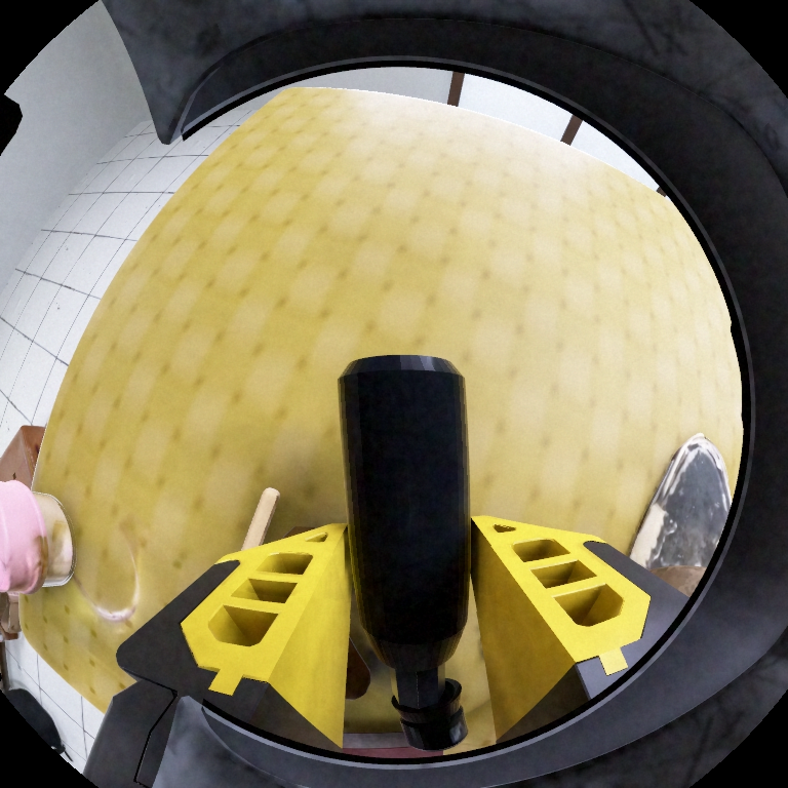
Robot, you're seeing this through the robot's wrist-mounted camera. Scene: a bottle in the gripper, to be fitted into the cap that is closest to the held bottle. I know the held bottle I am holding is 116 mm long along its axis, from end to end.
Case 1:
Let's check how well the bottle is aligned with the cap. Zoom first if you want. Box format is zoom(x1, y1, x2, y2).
zoom(310, 528, 570, 788)
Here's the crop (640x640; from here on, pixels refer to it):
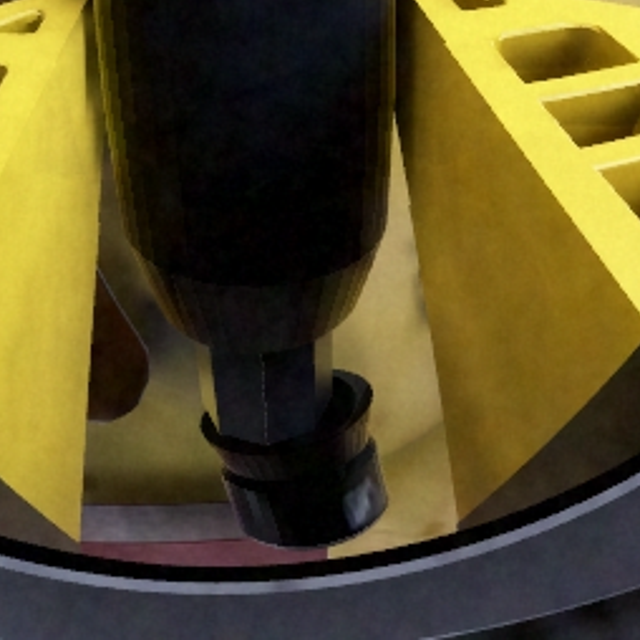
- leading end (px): [267, 401]
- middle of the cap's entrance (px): [286, 410]
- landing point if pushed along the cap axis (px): [271, 418]
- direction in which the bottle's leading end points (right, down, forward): [0.06, 1.00, -0.03]
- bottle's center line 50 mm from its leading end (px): [255, 137]
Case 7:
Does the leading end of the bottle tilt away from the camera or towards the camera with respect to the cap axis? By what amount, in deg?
away, 14.3 degrees
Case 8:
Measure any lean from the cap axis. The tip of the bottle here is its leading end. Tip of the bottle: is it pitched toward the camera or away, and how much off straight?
Away, 14.3°
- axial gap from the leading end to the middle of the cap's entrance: 3.8 mm
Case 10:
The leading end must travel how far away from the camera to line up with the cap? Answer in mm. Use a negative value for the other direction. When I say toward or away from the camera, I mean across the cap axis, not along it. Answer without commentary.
1.5
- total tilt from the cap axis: 16.1 degrees
